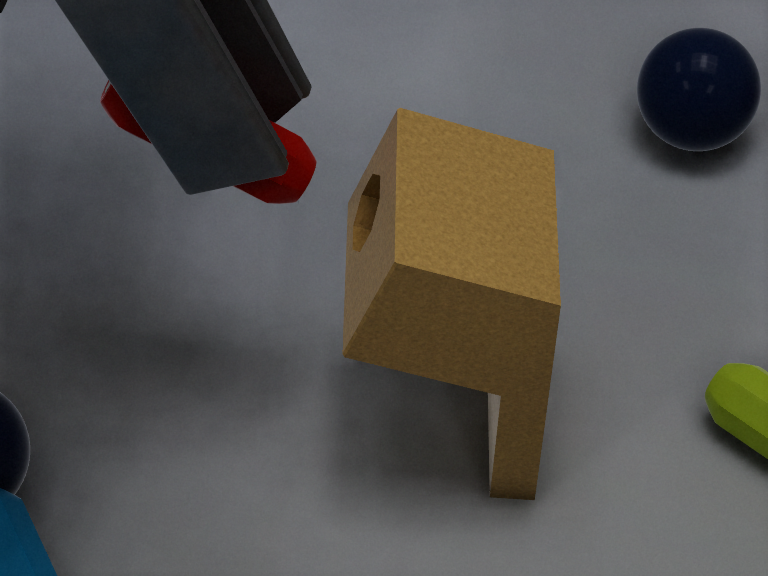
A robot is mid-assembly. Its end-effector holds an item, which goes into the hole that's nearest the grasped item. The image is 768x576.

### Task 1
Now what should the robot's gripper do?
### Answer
Tilt the item's tail end 12 degrees down in the image, pivoting on its leading end. Move the item 3.3 mm down in the image and 4.0 mm towards the camera. Then push it straight in.
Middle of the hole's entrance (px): [366, 212]
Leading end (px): [305, 181]
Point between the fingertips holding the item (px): [248, 138]
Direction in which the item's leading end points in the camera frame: [0.87, 0.44, 0.23]
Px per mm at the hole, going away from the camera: 1.0
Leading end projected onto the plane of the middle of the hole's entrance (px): [365, 197]
